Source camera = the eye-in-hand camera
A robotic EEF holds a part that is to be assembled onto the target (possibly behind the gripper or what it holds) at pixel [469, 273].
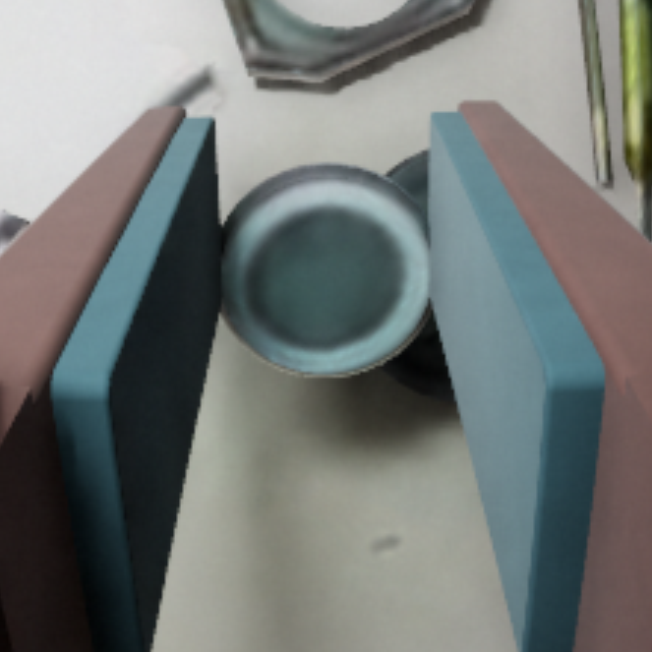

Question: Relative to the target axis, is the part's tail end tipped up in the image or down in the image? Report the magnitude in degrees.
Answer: Hard to tell from this view: somewhere between 2 deg down and 31 deg down. I'd look again from closer, or from another side.
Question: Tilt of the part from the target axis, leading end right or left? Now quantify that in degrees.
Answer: Unclear from this view: probably between 21 deg left and 7 deg right. A closer look or another angle would help.
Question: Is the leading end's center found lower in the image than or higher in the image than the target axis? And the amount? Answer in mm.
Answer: higher, 0.6 mm
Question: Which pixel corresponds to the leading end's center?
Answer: [326, 268]
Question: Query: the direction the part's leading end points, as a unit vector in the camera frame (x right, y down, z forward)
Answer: [-0.02, -0.34, 0.94]
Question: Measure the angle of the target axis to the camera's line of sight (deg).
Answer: 7 deg
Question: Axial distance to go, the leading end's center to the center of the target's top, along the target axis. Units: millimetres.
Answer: Unclear from nearly end-on: probably 15 to 30 mm. A side view would settle it.
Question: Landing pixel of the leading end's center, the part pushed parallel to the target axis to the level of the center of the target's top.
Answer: [326, 268]
